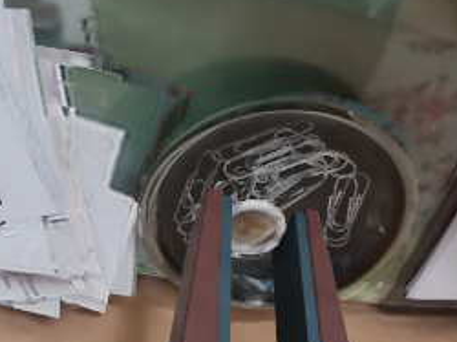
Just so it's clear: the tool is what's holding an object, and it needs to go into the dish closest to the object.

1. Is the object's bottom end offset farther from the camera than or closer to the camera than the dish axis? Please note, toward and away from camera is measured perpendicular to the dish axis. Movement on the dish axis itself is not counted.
closer
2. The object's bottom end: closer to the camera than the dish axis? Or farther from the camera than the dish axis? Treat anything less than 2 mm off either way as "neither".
closer
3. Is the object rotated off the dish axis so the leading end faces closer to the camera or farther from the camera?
farther
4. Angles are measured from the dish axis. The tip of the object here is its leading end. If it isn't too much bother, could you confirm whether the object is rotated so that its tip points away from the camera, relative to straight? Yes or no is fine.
Yes
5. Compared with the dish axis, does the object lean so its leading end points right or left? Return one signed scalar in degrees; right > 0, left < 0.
0
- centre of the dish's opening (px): [281, 226]
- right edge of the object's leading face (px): [285, 222]
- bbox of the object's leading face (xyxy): [218, 200, 285, 250]
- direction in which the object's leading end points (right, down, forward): [0.01, -0.45, 0.89]
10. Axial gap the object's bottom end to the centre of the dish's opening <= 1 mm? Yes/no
no
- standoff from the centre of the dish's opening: 8 mm
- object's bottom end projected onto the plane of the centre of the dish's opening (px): [250, 207]
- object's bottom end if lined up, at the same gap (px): [284, 244]
